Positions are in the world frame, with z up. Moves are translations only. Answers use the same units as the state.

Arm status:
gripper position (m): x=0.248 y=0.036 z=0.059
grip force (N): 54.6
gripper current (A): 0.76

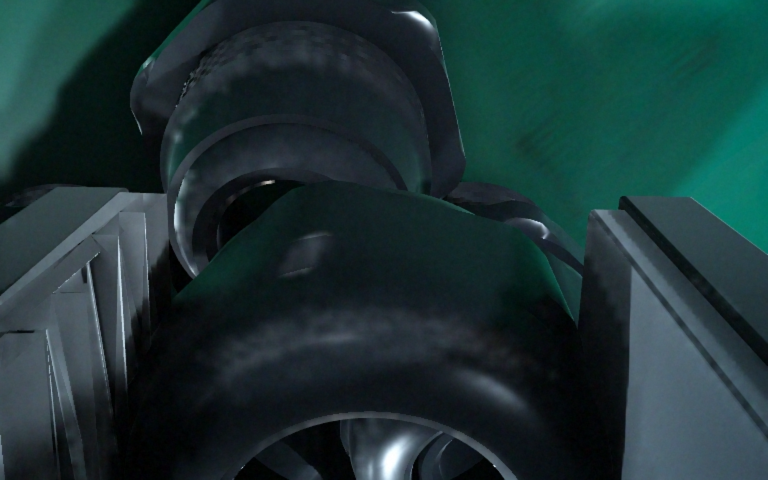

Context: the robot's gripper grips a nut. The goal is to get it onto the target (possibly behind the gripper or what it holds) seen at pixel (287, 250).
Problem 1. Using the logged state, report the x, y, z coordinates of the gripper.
x=0.248 y=0.036 z=0.059
